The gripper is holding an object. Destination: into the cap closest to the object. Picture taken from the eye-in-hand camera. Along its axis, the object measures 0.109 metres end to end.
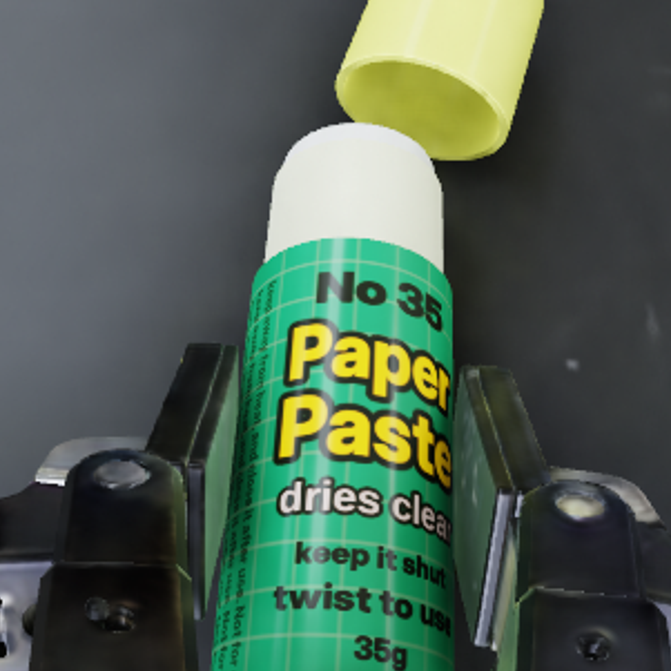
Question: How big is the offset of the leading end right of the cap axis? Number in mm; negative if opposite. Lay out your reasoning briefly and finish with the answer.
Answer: Leading end at (358, 173), cap at (420, 111)
Gap along the axis ≈ 14.6 mm
Pushed straight in, it lands at (385, 101)
Its miss has a component of 36.7 px left
Scale that way ≈ 5.91 px/mm
Offset = 36.7 / 5.91 = 6.2 mm
Final answer: -6.2
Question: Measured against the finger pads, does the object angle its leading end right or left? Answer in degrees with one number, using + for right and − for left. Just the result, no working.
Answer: 0
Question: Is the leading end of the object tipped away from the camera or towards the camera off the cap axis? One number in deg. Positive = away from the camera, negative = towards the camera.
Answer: 15
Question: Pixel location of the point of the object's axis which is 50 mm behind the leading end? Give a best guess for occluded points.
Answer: (343, 451)
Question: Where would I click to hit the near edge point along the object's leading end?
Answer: (371, 121)
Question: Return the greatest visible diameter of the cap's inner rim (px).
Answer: 161 px
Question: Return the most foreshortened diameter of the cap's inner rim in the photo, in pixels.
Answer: 83 px
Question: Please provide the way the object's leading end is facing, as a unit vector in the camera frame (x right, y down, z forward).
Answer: [0.03, -0.79, 0.62]
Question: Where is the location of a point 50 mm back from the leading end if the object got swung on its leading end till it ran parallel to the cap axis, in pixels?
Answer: (254, 461)
